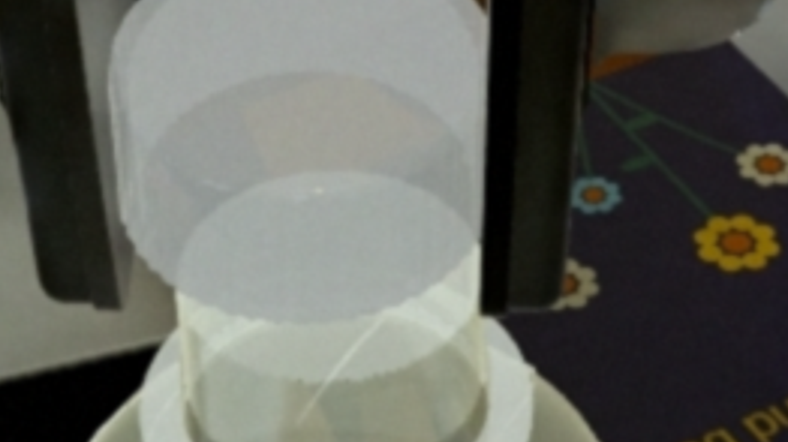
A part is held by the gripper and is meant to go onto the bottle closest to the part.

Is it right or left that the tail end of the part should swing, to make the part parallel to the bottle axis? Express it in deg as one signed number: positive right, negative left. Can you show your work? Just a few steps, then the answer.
Leading end at [306, 185]
10 mm back along its center line: [303, 88]
If it were straight, that would be at [300, 83]
The difference has a component of 2.1 px right
At about 13.51 px/mm, that's 2.1 / 13.51 = 0.2 mm
Its tail end leans asin(0.2 / 10) = 1° that way, so its leading end points left
So: -1
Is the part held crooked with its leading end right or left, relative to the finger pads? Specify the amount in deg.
0°
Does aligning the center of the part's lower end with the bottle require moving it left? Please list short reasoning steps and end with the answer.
Leading end at [306, 185], bottle at [329, 271]
Gap along the axis ≈ 4.6 mm
Pushed straight on, it lands at [308, 230]
Its miss has a component of 18.9 px left
Scale that way ≈ 12.87 px/mm
Offset = 18.9 / 12.87 = 1.5 mm
So: No
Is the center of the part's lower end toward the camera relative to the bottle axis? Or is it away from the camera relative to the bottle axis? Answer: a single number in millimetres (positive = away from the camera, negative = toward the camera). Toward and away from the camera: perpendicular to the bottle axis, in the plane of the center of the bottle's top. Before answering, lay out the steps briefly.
Leading end at [306, 185], bottle at [329, 271]
Gap along the axis ≈ 4.6 mm
Pushed straight on, it lands at [308, 230]
Its miss has a component of 42.6 px away from the camera
Scale that way ≈ 8.77 px/mm
Offset = 42.6 / 8.77 = 4.9 mm
So: 4.9
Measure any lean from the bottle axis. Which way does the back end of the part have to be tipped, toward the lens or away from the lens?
Away from the lens
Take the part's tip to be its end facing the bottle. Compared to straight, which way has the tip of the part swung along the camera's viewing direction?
Away from the camera
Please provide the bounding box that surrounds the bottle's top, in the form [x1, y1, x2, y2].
[175, 169, 484, 382]
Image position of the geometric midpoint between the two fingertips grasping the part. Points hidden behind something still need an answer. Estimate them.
[311, 218]
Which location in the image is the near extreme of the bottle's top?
[335, 383]
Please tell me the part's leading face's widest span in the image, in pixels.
379 px
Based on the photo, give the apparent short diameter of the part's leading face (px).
269 px
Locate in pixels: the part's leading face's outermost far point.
[300, 56]
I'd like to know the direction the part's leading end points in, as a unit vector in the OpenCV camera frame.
[0.05, 0.58, 0.81]
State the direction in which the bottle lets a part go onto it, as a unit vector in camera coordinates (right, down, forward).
[0.07, 0.63, 0.77]
